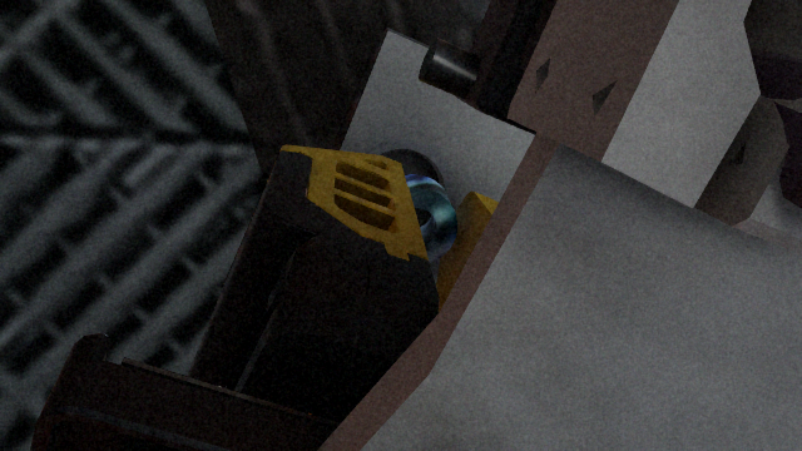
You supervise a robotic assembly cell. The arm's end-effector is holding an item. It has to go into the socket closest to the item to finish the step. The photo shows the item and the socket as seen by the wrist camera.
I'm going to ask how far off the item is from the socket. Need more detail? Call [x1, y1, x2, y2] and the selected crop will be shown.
[290, 120, 470, 300]
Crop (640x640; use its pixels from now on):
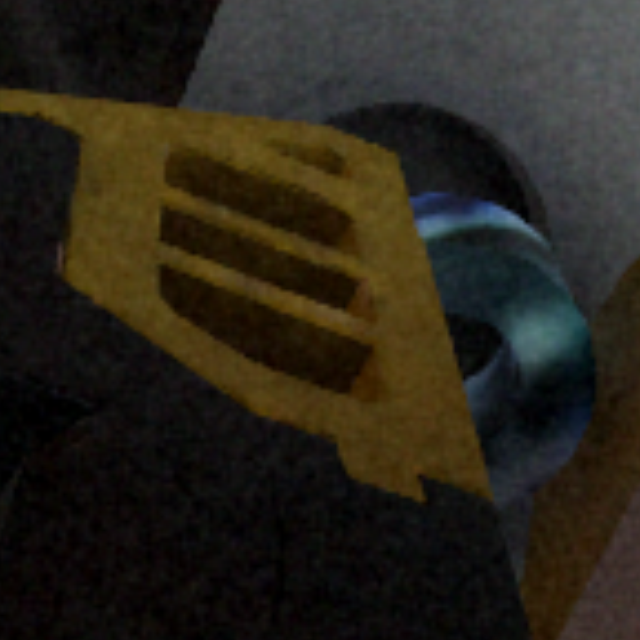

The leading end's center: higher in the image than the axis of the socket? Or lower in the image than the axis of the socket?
lower

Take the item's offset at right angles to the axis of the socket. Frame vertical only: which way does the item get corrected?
Toward the top

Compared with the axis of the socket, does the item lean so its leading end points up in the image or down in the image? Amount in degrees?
10.2° up
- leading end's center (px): (437, 321)
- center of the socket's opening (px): (397, 263)
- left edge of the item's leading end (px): (302, 320)
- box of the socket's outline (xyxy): [238, 102, 553, 421]
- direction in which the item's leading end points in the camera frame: [-0.06, -0.31, 0.95]
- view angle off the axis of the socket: 9.7°
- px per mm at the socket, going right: 13.7
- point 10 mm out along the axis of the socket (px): (417, 276)

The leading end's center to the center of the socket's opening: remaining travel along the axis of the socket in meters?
Can't tell exactly from nearly end-on: roughly 0.0090 to 0.0300 m. A look from the side would help.
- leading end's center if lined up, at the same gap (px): (435, 288)
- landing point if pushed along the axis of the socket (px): (400, 292)
